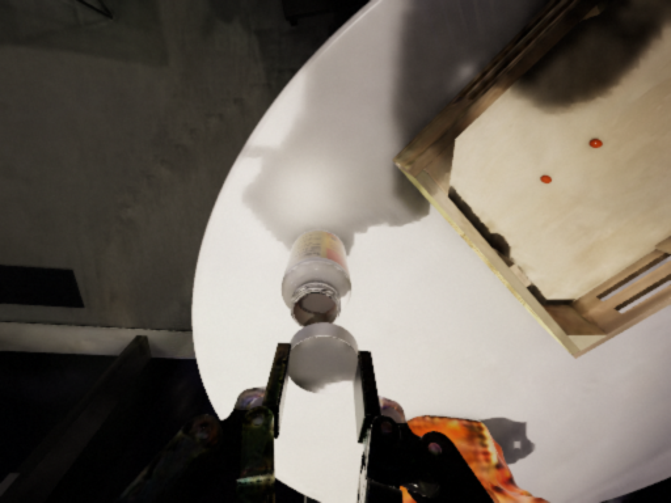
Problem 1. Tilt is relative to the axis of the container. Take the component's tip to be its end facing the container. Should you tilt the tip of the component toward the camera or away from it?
toward
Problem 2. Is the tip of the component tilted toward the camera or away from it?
away
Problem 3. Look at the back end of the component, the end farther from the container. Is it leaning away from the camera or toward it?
Toward it
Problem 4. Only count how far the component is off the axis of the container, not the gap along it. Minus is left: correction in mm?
-5.7 mm
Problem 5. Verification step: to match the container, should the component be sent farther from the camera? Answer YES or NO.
YES
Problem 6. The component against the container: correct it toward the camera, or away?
away
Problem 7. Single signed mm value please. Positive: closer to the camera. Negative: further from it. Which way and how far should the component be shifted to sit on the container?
-4.8
